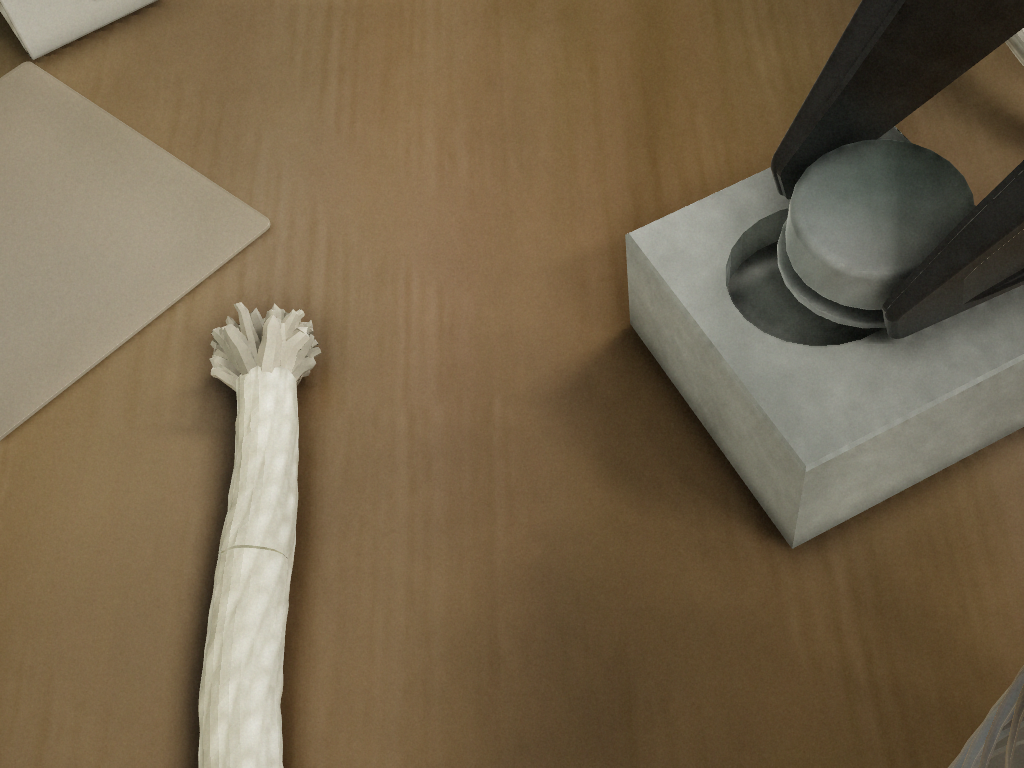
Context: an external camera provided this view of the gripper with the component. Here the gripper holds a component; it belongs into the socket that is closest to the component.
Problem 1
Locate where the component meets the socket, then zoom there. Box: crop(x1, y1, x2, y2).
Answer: crop(574, 20, 1024, 470)
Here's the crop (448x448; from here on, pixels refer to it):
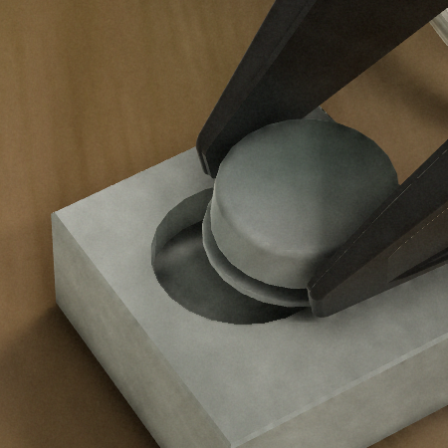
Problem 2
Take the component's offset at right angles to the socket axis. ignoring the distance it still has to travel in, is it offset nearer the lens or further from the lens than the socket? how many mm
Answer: further from the lens, 3.5 mm
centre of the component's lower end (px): (294, 233)
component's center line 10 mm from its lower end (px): (303, 197)
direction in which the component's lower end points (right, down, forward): [0.10, 0.50, 0.86]
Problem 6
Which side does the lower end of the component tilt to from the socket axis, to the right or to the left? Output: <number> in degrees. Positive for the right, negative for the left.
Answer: -1
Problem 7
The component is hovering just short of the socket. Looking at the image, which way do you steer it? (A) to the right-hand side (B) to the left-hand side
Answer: B
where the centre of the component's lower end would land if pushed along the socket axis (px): (292, 241)
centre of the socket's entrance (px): (244, 250)
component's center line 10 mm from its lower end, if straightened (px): (302, 194)
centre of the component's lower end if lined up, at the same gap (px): (245, 242)
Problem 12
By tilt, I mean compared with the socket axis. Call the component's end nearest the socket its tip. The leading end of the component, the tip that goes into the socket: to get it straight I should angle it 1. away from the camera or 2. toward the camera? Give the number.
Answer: 2
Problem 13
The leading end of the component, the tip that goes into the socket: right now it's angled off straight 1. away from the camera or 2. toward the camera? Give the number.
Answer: 1
